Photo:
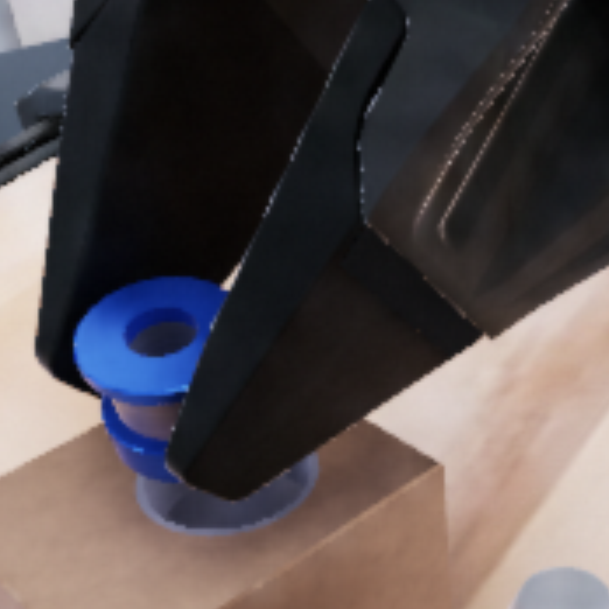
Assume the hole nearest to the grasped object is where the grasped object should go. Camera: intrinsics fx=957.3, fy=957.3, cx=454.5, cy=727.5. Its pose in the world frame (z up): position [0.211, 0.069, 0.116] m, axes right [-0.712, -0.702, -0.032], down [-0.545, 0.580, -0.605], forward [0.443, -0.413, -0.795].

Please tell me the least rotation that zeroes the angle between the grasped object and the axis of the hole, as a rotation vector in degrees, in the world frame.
[5, 6, 0]
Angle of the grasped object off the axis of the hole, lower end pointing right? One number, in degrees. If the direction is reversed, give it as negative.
2
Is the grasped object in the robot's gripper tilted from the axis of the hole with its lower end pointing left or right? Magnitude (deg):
Right, 2°
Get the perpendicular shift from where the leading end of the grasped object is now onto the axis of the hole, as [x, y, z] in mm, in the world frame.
[-1.2, -2.3, 0.0]
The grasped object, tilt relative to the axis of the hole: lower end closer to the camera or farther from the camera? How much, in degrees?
Farther, 8°
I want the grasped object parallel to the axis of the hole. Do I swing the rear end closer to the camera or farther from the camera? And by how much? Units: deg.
Farther, 8°
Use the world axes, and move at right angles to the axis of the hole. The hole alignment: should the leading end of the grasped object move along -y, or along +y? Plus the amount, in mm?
-y, 2.3 mm
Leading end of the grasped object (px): (193, 425)
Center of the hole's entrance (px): (227, 474)
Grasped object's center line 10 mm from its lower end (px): (170, 360)
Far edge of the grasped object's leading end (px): (178, 374)
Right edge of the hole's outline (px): (309, 455)
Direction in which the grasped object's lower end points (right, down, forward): [0.02, 0.49, 0.87]
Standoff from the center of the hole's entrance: 8.2 mm
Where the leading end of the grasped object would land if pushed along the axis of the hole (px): (208, 478)
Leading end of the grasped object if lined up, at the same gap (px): (213, 421)
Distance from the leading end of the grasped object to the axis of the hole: 2.6 mm
